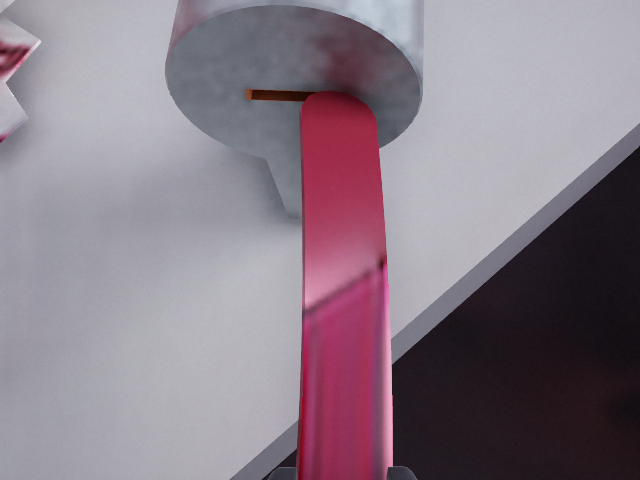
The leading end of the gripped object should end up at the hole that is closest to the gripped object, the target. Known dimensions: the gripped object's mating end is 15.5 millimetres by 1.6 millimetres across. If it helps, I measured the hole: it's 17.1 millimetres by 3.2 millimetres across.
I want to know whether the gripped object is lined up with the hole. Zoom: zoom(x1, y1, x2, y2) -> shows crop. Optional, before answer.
zoom(180, 50, 480, 350)
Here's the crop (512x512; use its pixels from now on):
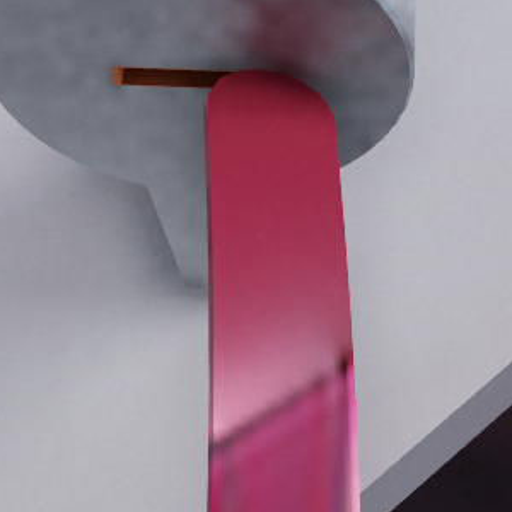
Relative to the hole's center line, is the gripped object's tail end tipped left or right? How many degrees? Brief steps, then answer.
Leading end at (272,75)
30 mm back along its center line: (272,312)
If it were straight, that would be at (254,312)
The difference has a component of 17.5 px right
At about 9.74 px/mm, that's 17.5 / 9.74 = 1.8 mm
Its tail end leans asin(1.8 / 30) = 3° that way, so its leading end points left
So: Right, 3°
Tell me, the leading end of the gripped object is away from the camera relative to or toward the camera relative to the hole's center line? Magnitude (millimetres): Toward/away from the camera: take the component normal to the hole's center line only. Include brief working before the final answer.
Leading end at (272,75), hole at (193,78)
Gap along the axis ≈ 0.3 mm
Pushed straight in, it lands at (272,73)
Its miss has a component of 12.8 px toward the camera
Scale that way ≈ 5.38 px/mm
Offset = 12.8 / 5.38 = 2.4 mm
So: Toward, 2.4 mm
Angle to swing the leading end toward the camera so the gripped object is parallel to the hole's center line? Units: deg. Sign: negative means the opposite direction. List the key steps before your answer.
If it were straight, the gripped object would be seen about 53° from end-on
It's seen about 53° from end-on
Its tail end leans 53 - 53 = 0°
So: 0
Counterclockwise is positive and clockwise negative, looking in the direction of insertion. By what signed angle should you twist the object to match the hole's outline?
+21°
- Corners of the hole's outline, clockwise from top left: (118,67), (267,72), (268,89), (121,84)
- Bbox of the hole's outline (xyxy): [118, 67, 268, 89]
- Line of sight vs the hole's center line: 53°
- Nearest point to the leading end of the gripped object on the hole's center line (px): (193,80)
